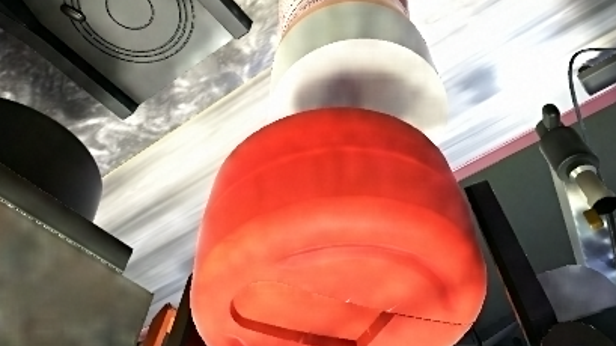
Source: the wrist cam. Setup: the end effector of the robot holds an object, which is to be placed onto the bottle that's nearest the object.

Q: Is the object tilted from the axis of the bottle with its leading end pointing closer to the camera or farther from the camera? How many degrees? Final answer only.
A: 0 degrees
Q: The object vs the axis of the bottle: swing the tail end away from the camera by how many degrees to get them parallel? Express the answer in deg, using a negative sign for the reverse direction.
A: 0
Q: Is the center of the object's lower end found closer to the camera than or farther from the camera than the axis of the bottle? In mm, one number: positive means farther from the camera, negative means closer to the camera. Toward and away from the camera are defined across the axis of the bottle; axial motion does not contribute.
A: 6.1
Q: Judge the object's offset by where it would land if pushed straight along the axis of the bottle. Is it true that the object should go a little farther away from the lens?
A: No
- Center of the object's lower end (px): (333, 206)
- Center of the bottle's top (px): (358, 122)
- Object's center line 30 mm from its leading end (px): (339, 310)
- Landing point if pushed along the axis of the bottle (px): (331, 137)
